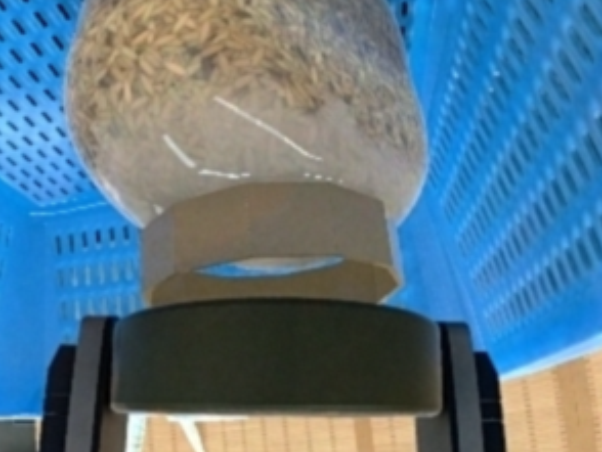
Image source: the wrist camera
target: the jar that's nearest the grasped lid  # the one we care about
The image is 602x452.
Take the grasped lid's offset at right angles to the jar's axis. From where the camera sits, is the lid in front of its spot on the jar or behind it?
in front

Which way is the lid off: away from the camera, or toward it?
toward

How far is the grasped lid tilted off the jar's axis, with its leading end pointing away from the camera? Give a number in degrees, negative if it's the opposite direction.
-2

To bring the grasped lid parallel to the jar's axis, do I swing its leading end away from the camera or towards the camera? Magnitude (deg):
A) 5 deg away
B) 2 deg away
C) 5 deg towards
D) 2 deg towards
B

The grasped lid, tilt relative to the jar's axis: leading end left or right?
Right
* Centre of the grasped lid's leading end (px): [276, 330]
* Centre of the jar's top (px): [273, 298]
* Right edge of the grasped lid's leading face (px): [433, 331]
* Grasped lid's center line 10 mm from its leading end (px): [276, 379]
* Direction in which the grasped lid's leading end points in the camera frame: [0.02, -0.99, 0.15]
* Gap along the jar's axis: 9.1 mm
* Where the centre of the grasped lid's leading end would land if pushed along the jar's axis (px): [273, 287]
